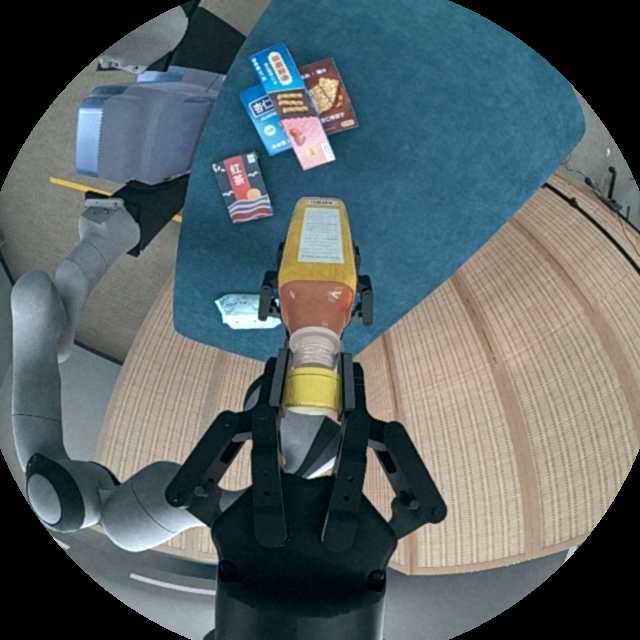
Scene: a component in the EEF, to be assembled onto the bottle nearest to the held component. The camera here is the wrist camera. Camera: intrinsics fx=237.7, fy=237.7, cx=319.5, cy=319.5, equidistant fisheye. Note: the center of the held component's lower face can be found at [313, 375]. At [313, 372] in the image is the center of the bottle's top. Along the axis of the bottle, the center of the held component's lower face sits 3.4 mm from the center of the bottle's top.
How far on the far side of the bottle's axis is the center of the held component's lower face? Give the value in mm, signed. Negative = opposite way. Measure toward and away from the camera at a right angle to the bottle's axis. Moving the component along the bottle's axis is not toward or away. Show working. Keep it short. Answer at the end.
Leading end at [313, 375], bottle at [313, 372]
Gap along the axis ≈ 3.4 mm
Pushed straight on, it lands at [314, 370]
Its miss has a component of 1.9 px closer to the camera
Scale that way ≈ 0.75 px/mm
Offset = 1.9 / 0.75 = 2.5 mm
Final answer: -2.5
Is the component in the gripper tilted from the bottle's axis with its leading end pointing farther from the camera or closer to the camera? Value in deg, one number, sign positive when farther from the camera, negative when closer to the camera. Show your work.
If it were straight, the component would be seen about 64° from end-on
It's seen about 72° from end-on
Its rear end leans 72 - 64 = 8° farther from the camera, so its leading end points closer to the camera
Final answer: -8
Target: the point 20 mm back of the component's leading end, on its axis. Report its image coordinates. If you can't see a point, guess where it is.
[311, 408]
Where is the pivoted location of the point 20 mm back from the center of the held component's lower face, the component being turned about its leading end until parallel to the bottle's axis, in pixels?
[312, 407]
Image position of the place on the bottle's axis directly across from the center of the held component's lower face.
[313, 377]
